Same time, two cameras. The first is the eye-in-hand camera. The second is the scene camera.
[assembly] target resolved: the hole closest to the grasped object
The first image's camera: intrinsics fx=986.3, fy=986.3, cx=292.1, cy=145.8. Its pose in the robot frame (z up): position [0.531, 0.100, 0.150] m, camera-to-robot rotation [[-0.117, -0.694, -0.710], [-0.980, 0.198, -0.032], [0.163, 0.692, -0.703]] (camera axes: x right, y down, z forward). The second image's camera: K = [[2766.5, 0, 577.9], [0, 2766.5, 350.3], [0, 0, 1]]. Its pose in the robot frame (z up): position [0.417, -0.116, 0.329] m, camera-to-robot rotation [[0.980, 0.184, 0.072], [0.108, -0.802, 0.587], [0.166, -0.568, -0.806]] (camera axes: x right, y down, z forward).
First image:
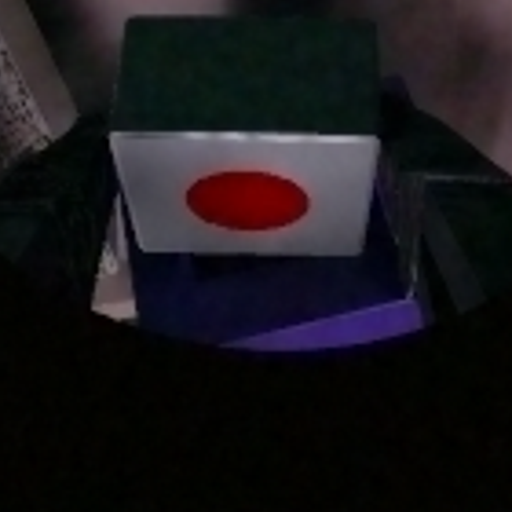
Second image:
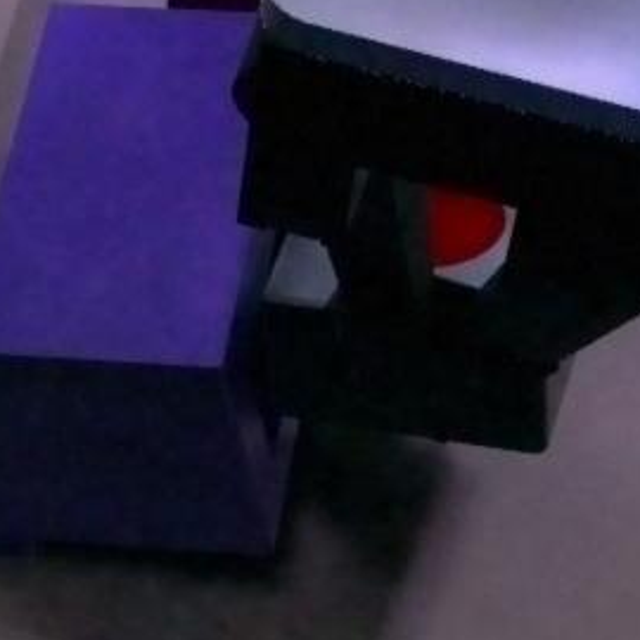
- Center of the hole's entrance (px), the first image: (283, 202)
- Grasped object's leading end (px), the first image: (253, 202)
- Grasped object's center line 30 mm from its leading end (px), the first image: (244, 100)
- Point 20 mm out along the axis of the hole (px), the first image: (272, 139)
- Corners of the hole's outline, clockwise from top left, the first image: (165, 175), (374, 125), (409, 230), (184, 284)
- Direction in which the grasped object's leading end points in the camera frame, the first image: [0.01, 0.55, 0.84]
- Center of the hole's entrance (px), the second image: (285, 294)
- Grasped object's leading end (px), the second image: (301, 265)
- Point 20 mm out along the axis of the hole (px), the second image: (437, 302)
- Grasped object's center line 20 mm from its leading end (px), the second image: (450, 282)
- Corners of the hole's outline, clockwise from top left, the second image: (298, 126), (319, 226), (272, 463), (247, 369)
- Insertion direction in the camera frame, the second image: [-0.99, -0.06, 0.10]
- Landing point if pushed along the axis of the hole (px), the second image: (292, 265)
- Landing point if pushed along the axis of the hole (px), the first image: (254, 206)

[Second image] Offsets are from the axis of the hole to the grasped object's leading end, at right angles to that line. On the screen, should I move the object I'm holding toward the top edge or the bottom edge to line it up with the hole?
bottom

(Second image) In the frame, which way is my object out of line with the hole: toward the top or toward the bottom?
top

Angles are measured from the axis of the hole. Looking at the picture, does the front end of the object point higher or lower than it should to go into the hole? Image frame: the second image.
higher

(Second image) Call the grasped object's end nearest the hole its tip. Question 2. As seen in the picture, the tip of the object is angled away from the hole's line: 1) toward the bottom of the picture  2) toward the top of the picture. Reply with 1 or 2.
2

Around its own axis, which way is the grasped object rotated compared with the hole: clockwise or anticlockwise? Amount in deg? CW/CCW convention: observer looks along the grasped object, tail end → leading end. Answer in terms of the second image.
Clockwise, 14 deg

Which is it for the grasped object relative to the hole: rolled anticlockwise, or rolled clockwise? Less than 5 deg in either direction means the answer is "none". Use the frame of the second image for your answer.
Clockwise

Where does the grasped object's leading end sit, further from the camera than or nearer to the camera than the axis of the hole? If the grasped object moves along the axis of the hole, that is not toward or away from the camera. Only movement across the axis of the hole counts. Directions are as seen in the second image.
Further

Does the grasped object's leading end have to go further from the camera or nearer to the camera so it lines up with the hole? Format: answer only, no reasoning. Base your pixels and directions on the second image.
Nearer

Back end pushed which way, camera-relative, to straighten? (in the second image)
Away from the camera.

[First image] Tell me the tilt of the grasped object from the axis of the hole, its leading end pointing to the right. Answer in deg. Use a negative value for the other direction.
-4
